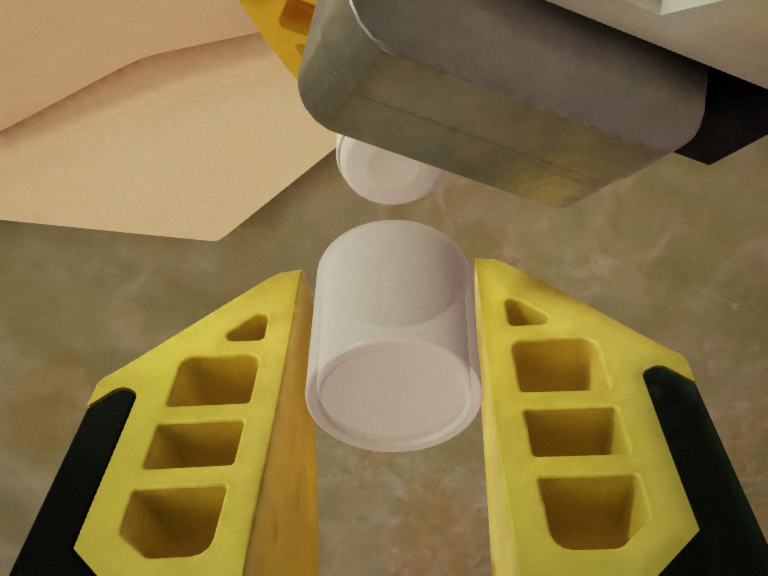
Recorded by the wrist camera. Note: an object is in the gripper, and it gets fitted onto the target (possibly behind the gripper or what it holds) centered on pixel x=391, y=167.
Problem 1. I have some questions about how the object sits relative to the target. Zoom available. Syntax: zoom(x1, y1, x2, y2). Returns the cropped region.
zoom(140, 70, 540, 470)
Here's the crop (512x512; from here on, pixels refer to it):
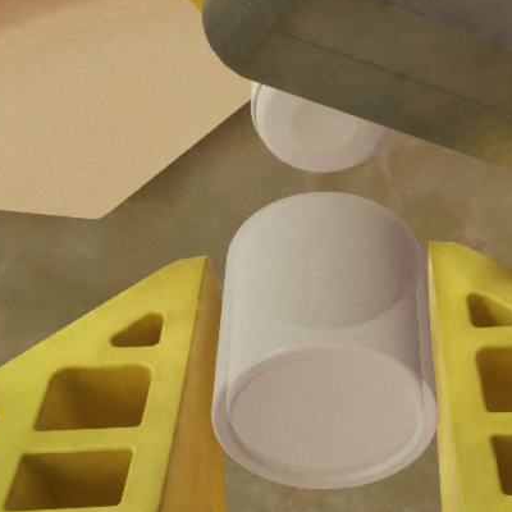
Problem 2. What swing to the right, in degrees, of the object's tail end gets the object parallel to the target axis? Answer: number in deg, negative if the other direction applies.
0
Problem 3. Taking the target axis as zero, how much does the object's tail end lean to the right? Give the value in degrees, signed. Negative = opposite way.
0
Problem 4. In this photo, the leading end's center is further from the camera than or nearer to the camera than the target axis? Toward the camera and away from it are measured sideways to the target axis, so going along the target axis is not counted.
Nearer
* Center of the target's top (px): (322, 124)
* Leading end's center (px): (324, 265)
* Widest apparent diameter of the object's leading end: 196 px
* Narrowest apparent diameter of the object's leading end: 143 px
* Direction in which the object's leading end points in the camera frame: [0.01, -0.69, 0.72]
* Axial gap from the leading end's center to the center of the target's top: 33.7 mm
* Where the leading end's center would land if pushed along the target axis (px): (325, 115)
